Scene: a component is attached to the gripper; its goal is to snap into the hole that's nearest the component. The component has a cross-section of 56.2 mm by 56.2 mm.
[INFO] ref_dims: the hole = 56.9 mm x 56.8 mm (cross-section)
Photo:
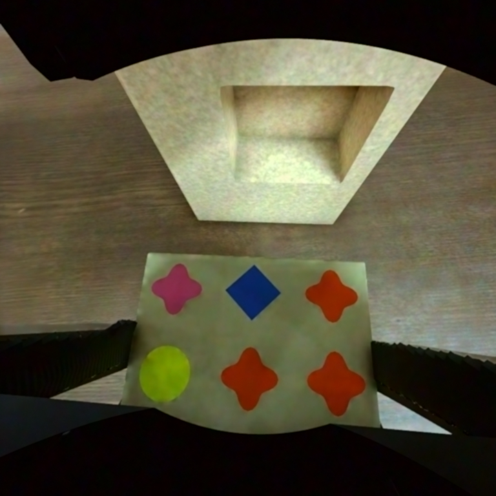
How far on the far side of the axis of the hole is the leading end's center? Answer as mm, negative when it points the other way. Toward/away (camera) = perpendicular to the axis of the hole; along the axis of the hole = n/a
-2.1
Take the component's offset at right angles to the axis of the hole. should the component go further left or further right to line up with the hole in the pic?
further right
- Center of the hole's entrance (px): x=294, y=146
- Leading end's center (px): x=254, y=275
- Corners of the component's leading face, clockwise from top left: x=147, y=248, x=366, y=259, x=314, y=290, x=195, y=284
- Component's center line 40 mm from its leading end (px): x=248, y=403
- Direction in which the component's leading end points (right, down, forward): [0.06, -0.95, 0.31]
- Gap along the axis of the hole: 56.9 mm
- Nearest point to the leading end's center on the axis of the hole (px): x=294, y=278
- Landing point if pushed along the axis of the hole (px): x=260, y=144
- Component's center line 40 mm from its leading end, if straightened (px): x=249, y=402
